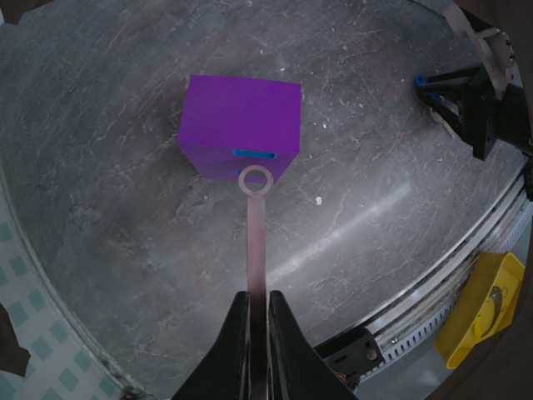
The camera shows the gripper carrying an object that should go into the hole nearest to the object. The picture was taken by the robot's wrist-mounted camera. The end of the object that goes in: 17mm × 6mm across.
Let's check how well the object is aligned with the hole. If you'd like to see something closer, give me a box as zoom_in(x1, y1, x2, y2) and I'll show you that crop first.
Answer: zoom_in(200, 130, 370, 300)
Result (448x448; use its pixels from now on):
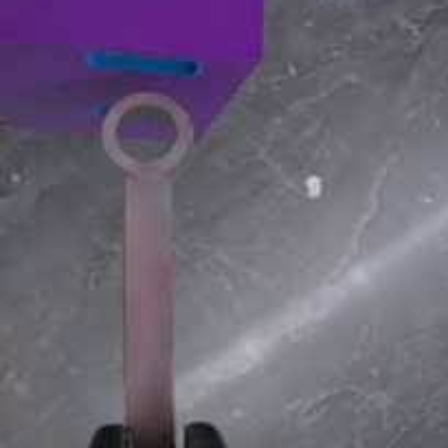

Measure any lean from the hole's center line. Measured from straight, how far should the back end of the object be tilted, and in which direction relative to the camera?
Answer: 11°, away from the camera

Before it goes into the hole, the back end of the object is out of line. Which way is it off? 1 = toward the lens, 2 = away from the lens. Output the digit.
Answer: 1

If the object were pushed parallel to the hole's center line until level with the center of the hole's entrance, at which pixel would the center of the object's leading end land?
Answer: x=148, y=69

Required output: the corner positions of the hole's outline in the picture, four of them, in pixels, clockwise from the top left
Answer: x=92, y=52, x=199, y=62, x=193, y=75, x=93, y=66

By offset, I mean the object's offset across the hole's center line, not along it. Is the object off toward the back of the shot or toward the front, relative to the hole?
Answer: Toward the back

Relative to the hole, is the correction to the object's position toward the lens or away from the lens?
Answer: Toward the lens

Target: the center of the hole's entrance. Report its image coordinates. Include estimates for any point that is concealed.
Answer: x=144, y=64

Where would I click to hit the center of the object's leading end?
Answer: x=146, y=96

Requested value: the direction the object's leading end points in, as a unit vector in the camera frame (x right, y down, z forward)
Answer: [-0.02, -0.95, 0.30]

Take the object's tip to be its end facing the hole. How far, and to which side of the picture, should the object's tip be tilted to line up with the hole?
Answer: 5° to the right

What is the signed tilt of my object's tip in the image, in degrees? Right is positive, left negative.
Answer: -5°

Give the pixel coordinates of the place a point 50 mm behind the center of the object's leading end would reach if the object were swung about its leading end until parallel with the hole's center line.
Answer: x=126, y=365
